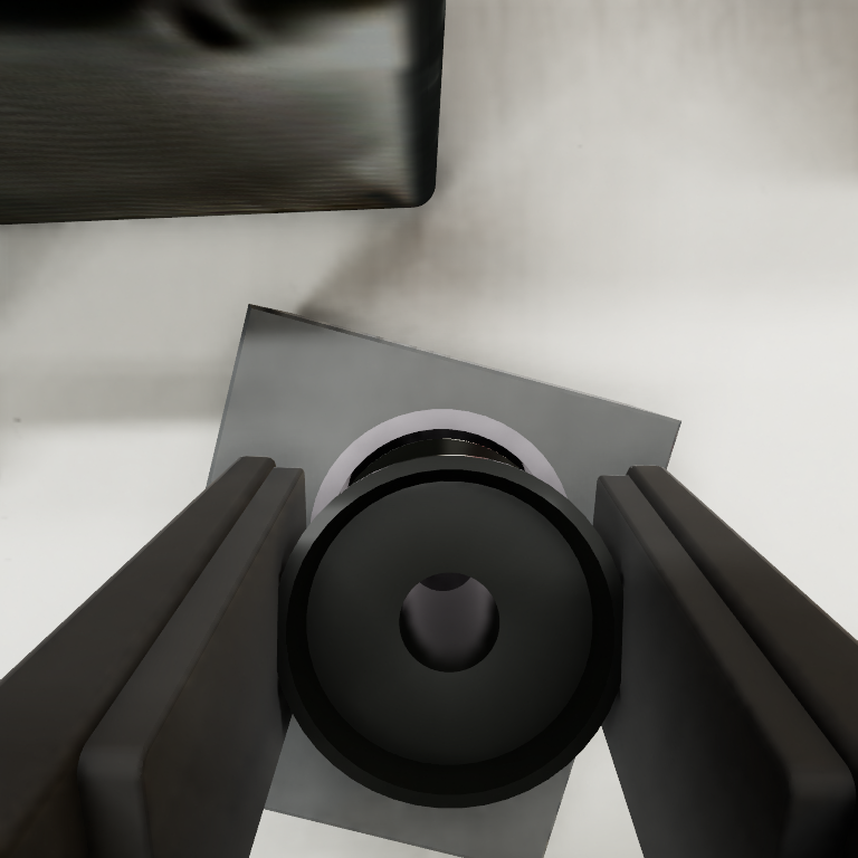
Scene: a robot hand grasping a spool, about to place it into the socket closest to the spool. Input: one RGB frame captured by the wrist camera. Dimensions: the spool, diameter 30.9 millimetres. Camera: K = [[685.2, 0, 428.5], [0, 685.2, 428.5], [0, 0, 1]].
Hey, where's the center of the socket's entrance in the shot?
(441, 540)
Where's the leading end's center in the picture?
(442, 551)
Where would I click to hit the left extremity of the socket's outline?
(329, 548)
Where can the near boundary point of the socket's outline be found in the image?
(433, 429)
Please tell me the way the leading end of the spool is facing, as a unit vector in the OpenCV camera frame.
[0.00, -0.03, 1.00]
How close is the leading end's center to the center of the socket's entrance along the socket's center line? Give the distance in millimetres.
2.9 mm
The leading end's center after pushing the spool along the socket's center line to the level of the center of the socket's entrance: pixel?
(441, 545)
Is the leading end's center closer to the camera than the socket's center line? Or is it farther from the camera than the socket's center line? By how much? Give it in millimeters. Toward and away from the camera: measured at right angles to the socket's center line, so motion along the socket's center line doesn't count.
0.8 mm farther
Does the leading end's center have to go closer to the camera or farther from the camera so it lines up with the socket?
closer
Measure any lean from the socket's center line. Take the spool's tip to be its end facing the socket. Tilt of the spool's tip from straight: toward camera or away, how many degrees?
Away, 5.5°
